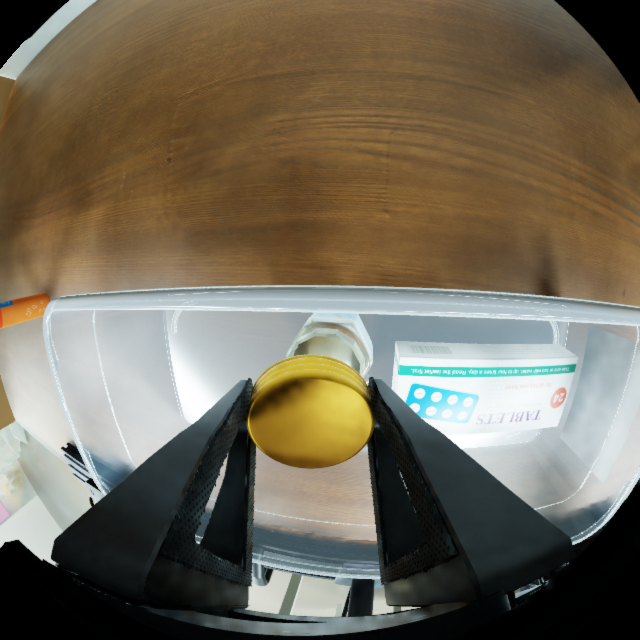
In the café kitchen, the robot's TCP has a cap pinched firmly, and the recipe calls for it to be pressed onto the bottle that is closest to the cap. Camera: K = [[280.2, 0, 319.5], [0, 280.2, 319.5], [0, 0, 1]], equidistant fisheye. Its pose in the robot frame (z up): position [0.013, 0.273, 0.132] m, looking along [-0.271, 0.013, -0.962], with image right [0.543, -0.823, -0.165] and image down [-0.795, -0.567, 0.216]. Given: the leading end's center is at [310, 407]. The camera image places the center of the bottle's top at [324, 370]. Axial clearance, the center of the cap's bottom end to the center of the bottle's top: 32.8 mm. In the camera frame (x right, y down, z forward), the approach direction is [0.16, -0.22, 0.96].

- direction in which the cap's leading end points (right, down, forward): [-0.03, -0.35, 0.94]
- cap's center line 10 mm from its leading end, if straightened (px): [304, 423]
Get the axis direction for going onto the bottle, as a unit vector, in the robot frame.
[0.00, 0.00, -1.00]
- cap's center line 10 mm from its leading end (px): [310, 426]
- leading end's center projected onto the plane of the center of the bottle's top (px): [325, 370]
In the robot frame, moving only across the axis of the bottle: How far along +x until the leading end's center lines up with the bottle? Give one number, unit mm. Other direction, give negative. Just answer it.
0
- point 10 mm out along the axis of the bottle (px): [320, 379]
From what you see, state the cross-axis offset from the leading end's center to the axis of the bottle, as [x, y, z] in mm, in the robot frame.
[-0.4, 0.2, 0.0]
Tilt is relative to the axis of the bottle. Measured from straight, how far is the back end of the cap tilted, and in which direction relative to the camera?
4°, away from the camera
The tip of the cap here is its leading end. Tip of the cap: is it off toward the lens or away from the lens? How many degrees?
Toward the lens, 4°
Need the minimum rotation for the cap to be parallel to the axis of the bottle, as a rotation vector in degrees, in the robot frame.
[-13, 1, 0]
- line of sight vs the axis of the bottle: 24°
